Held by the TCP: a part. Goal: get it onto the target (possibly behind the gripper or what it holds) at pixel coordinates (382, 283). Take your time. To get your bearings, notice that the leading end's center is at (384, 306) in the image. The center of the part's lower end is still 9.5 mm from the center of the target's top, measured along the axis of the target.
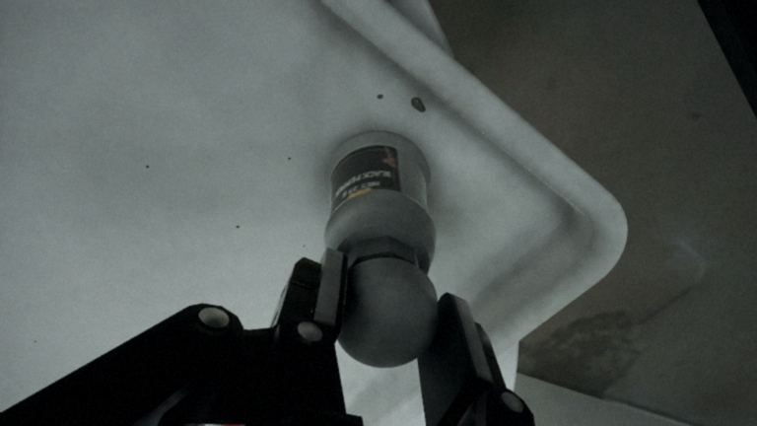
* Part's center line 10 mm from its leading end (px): (385, 325)
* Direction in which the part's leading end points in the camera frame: [-0.04, -0.35, 0.94]
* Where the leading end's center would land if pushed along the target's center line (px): (383, 284)
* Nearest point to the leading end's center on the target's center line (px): (382, 305)
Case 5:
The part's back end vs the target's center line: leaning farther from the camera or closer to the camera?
Closer
